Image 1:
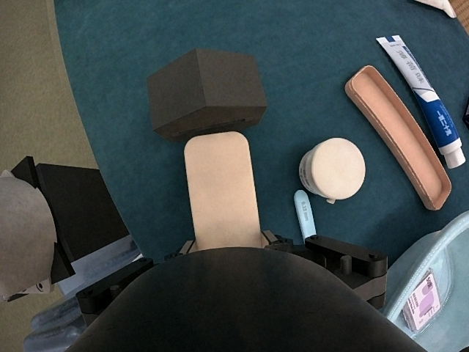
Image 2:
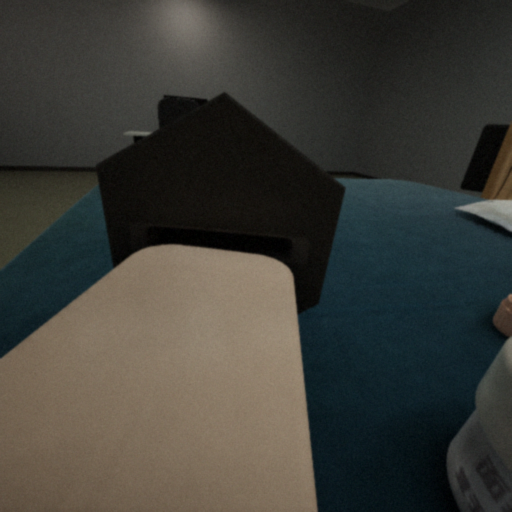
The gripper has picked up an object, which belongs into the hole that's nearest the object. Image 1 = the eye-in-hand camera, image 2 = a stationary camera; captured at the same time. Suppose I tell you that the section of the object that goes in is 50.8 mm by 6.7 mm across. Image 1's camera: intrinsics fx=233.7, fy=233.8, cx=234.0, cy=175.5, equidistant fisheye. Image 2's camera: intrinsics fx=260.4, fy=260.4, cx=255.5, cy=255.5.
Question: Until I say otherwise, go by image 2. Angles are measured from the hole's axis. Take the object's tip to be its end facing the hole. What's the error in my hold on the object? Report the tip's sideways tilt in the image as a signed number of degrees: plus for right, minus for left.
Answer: 4.3°

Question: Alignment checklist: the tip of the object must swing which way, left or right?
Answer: left

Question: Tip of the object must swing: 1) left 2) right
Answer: 1

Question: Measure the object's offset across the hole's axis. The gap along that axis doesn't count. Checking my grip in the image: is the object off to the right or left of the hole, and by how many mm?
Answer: Right, 1.0 mm

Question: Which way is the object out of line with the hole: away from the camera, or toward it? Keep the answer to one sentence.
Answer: It is out of line away from the camera.
